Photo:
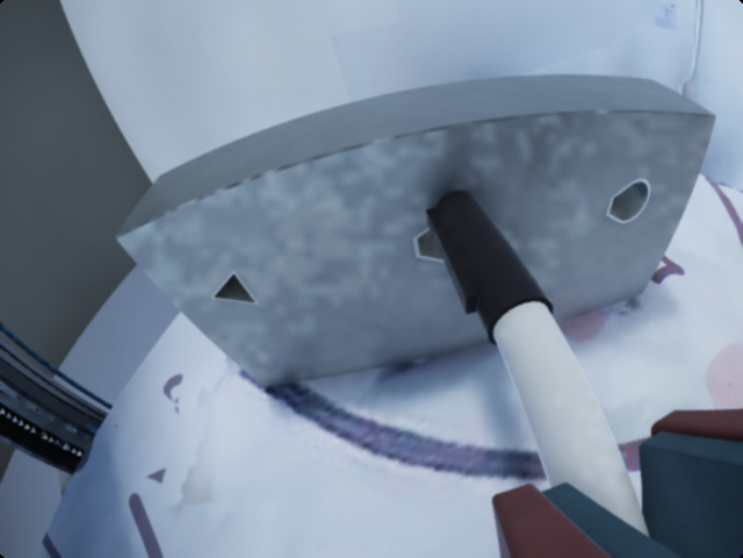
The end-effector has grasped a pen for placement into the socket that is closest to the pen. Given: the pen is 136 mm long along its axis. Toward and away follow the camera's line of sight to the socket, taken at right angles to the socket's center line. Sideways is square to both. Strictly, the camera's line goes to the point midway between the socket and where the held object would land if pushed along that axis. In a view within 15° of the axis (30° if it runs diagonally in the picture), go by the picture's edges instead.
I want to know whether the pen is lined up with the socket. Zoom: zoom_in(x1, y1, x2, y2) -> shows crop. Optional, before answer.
zoom_in(280, 90, 640, 450)
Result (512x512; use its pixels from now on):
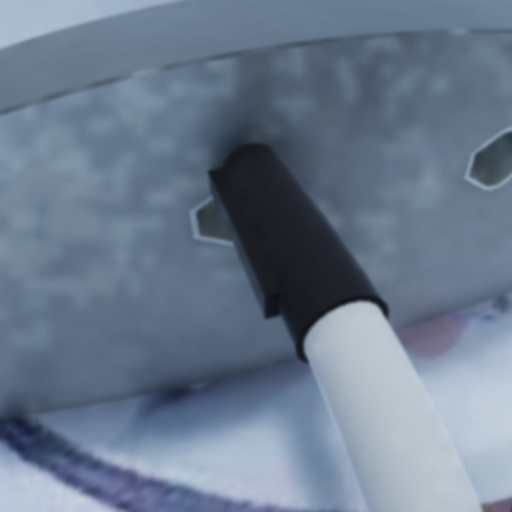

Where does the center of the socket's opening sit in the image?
(243, 213)

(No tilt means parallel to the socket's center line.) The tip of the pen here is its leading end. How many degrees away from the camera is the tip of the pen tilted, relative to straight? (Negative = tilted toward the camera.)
4.7°

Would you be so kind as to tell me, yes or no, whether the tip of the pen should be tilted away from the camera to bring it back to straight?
No

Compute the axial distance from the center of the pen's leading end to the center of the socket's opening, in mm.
1.9 mm

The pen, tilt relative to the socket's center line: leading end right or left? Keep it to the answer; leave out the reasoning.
left

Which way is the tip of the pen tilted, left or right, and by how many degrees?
Left, 2.5 degrees

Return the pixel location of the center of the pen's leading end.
(243, 170)

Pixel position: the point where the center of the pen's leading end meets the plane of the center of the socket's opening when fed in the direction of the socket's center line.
(240, 163)

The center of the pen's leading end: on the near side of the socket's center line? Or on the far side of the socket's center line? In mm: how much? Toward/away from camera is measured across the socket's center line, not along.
near side, 10.5 mm

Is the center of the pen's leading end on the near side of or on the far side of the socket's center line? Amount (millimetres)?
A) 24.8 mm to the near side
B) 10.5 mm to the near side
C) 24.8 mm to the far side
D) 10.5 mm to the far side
B

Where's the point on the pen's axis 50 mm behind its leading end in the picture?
(396, 472)

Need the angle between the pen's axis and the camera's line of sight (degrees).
34.7°

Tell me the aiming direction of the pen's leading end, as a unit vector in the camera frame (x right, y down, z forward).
[-0.10, -0.66, 0.75]

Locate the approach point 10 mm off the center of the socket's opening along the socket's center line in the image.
(260, 253)

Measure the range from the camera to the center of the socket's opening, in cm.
8.1 cm

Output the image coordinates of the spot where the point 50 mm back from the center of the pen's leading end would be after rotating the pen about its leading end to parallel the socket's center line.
(374, 490)

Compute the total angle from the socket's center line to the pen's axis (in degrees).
5.4°
